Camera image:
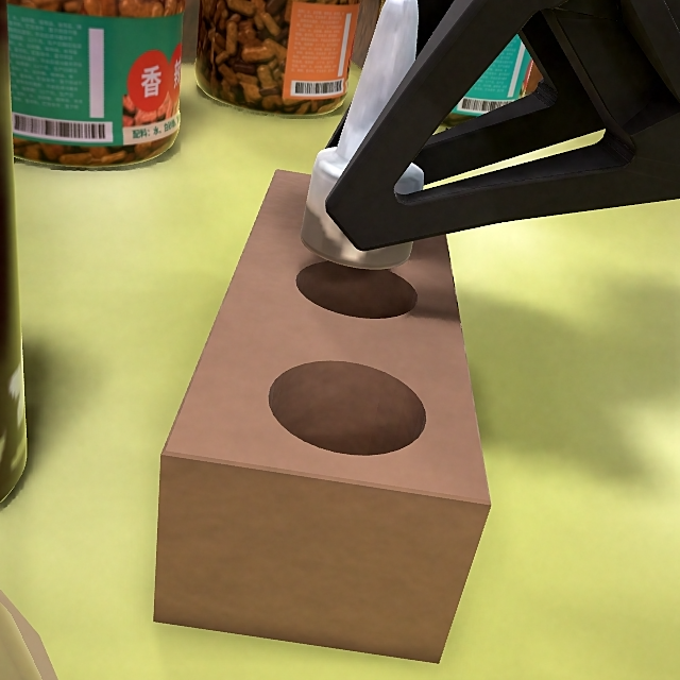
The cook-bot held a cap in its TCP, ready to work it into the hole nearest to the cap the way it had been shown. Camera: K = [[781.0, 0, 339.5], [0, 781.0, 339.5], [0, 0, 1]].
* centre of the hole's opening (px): [357, 287]
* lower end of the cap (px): [354, 245]
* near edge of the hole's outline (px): [352, 316]
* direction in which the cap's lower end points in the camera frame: [-0.17, 0.86, 0.49]
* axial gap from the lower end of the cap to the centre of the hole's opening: 11.7 mm
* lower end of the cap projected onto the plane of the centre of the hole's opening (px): [347, 287]
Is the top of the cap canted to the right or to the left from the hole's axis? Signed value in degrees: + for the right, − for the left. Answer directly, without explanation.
1
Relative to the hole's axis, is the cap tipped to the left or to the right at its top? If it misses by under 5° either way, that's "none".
none
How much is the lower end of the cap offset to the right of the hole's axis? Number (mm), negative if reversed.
-2.4
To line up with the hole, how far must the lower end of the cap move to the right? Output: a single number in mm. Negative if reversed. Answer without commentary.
2.4
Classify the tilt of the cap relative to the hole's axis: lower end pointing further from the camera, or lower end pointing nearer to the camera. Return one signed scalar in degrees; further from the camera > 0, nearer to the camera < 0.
-1
